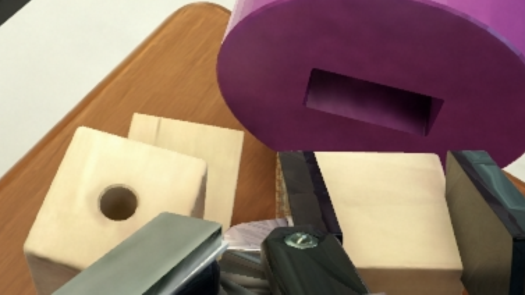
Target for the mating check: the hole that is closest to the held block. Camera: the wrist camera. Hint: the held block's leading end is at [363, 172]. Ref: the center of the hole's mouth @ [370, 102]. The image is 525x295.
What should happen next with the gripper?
Swing the held block's back end 15° left and 9° away from the camera, pivoting on its leading end. Turn it 4° clockwise, as seen from its back end. Move the held block 1.0 mm left and 8.0 mm away from the camera. Then slide it straight in.
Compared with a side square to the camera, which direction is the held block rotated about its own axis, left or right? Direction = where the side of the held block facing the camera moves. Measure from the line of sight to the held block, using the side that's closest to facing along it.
right
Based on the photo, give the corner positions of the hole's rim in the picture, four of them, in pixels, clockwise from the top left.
[312, 67], [445, 99], [426, 137], [302, 105]
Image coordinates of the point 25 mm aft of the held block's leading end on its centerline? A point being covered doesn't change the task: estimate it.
[381, 272]
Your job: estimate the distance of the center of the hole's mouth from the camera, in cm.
20.9 cm
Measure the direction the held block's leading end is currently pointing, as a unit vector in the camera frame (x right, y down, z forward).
[0.03, -0.66, 0.75]
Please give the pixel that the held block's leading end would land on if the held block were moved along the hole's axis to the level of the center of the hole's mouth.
[378, 83]
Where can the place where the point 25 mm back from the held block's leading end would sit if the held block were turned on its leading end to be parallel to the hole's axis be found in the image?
[345, 278]
